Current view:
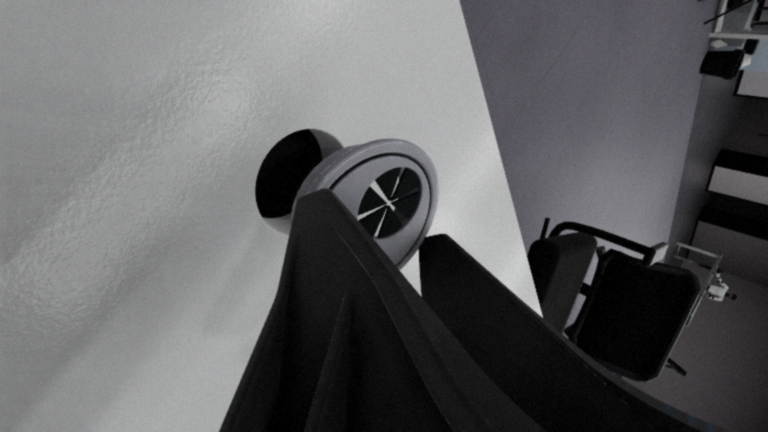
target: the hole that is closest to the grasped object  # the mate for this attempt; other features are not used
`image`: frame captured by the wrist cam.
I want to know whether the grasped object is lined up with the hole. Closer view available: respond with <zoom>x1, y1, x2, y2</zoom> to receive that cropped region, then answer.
<zoom>90, 40, 410, 360</zoom>
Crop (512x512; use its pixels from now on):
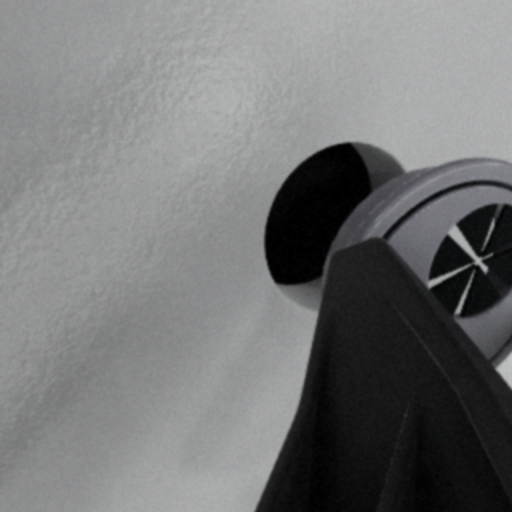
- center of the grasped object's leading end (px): [416, 266]
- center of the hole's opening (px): [347, 230]
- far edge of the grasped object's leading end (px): [475, 297]
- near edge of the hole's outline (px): [277, 194]
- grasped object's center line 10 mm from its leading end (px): [442, 287]
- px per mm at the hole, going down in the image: 3.4
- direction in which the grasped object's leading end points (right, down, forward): [-0.61, -0.46, 0.65]
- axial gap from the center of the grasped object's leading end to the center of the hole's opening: 0.0499 m
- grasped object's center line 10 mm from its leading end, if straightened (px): [446, 281]
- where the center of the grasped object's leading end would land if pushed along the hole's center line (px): [302, 206]
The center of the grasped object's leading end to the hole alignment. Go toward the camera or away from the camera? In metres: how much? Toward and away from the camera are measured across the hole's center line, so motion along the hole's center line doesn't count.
away, 0.0176 m
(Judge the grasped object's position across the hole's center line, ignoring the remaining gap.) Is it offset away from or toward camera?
Toward
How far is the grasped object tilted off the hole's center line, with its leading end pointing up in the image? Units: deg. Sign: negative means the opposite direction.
8.1
